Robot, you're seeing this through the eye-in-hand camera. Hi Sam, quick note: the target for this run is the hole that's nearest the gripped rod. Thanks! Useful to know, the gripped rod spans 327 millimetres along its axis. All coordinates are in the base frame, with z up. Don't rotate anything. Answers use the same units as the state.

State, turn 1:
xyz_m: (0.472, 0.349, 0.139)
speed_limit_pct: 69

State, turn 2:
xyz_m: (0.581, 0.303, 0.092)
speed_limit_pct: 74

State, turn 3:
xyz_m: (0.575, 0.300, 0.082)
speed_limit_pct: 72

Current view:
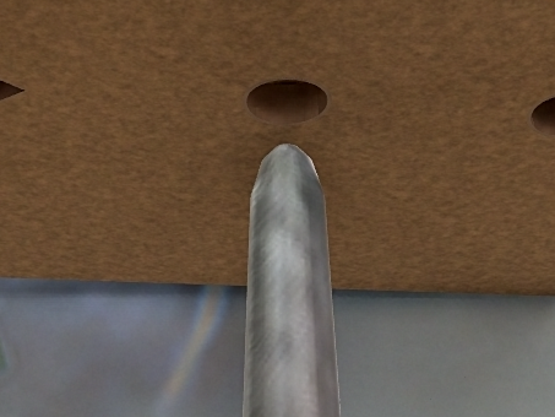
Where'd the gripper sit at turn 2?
(0.581, 0.303, 0.092)
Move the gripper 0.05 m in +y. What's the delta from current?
(0.000, 0.050, 0.000)
